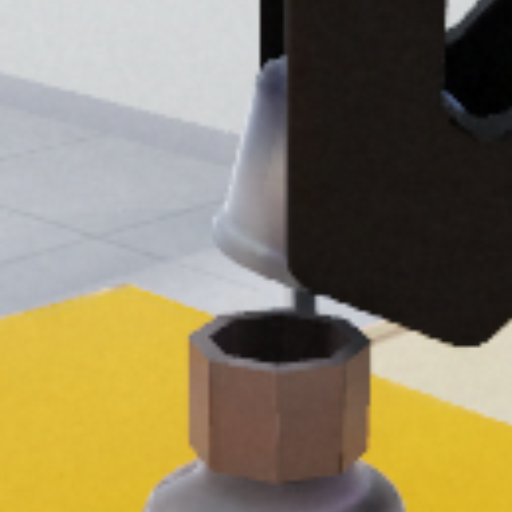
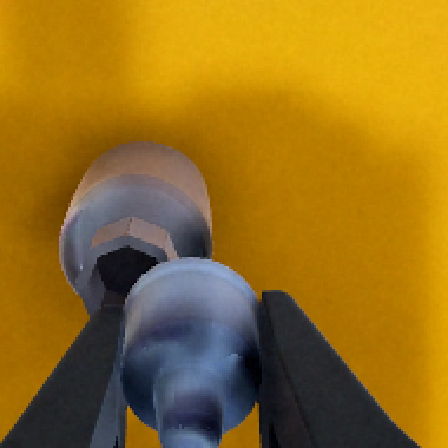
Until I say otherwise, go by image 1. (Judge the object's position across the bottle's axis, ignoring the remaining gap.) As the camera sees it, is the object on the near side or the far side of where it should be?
the far side
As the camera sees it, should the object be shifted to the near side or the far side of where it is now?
the near side
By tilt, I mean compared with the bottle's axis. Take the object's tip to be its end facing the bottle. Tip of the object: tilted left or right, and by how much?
Left by 12°
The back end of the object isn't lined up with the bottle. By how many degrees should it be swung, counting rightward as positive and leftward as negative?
-12°
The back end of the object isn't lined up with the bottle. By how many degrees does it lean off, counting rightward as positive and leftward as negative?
+12°
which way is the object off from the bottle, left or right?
right
